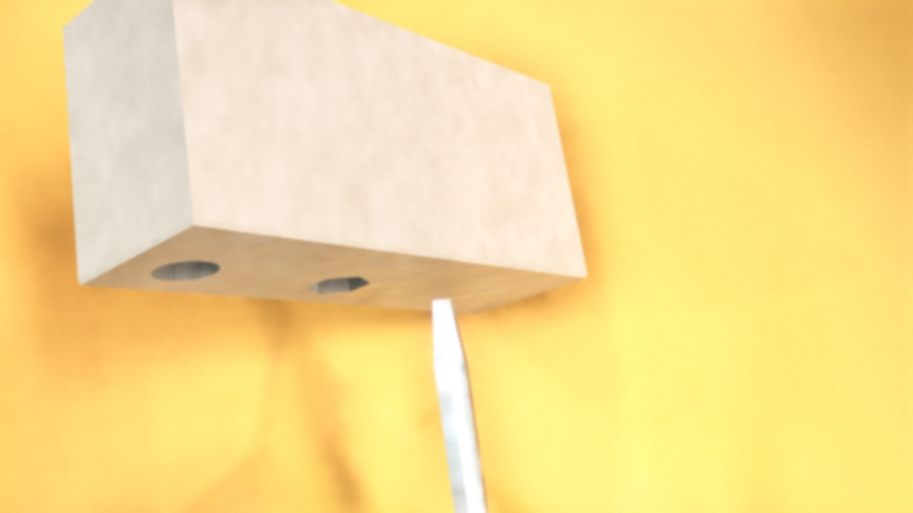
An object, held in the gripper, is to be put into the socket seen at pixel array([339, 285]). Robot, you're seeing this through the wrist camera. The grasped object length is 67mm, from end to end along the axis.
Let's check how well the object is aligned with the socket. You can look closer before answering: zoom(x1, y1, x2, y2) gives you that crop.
zoom(230, 93, 650, 513)
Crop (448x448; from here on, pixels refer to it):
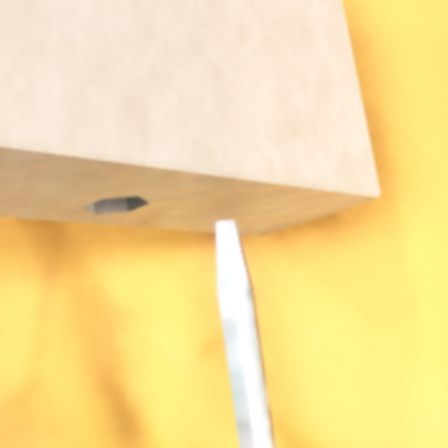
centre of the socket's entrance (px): (116, 205)
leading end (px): (225, 220)
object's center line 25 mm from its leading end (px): (256, 437)
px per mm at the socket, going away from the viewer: 2.0
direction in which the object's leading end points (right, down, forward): [-0.14, -0.99, 0.05]
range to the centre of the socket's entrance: 12.9 cm
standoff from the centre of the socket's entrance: 5.8 mm
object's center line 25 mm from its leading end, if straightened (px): (261, 441)
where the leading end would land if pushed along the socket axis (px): (217, 172)

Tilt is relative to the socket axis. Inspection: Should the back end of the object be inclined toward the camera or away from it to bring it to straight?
The back end should be inclined 12° toward the camera.

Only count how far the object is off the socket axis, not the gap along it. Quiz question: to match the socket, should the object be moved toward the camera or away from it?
Away from it

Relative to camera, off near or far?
Near

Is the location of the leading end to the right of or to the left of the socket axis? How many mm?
right, 12.6 mm
